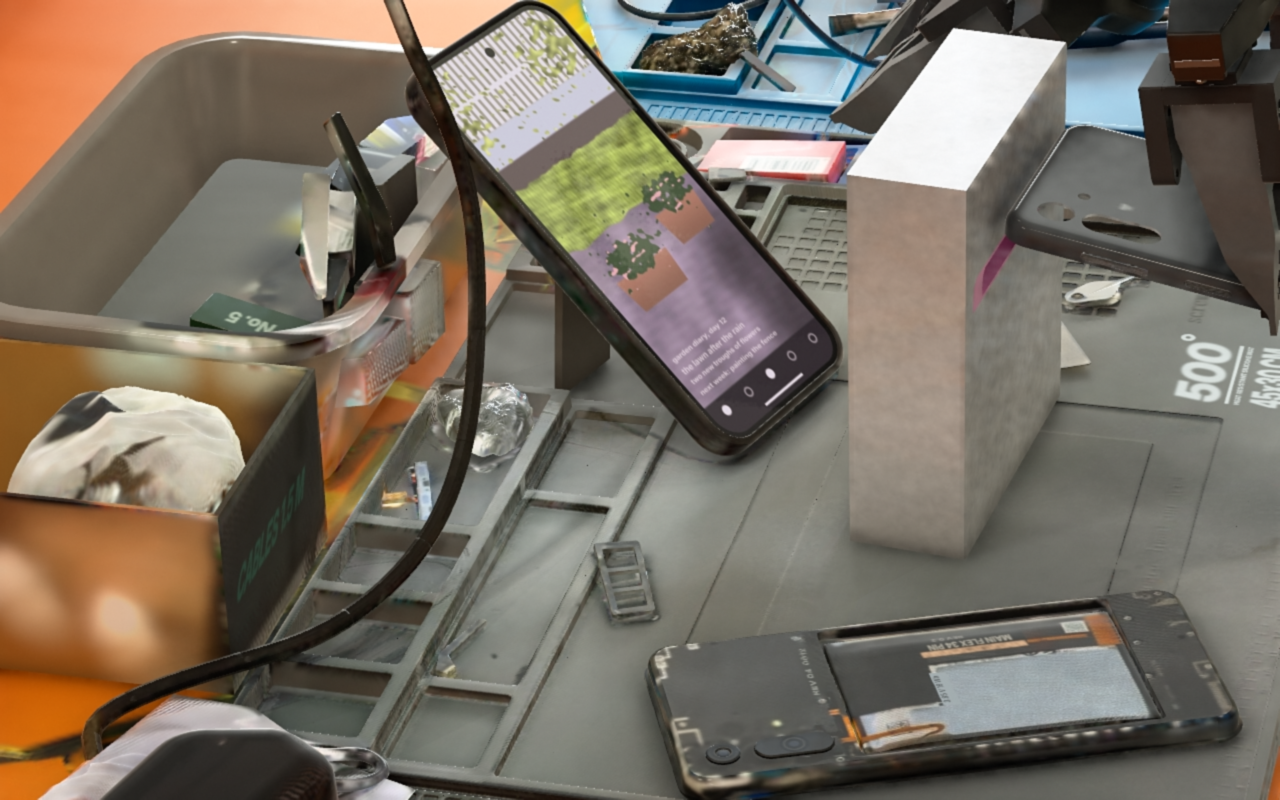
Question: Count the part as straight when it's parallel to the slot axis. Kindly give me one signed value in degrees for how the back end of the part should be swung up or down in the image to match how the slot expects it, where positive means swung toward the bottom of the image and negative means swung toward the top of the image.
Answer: -7°

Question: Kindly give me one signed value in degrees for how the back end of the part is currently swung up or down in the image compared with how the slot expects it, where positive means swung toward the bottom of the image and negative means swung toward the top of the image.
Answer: +7°

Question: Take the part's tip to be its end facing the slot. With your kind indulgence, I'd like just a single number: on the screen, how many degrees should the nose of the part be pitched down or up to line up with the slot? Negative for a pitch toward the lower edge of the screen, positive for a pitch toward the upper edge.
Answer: -7°

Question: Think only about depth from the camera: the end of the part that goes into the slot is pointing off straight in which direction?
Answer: Toward the camera

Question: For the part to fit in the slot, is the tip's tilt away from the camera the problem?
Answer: No

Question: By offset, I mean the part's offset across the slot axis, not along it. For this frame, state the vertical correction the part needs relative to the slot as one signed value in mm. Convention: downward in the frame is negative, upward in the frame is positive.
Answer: -16.1 mm
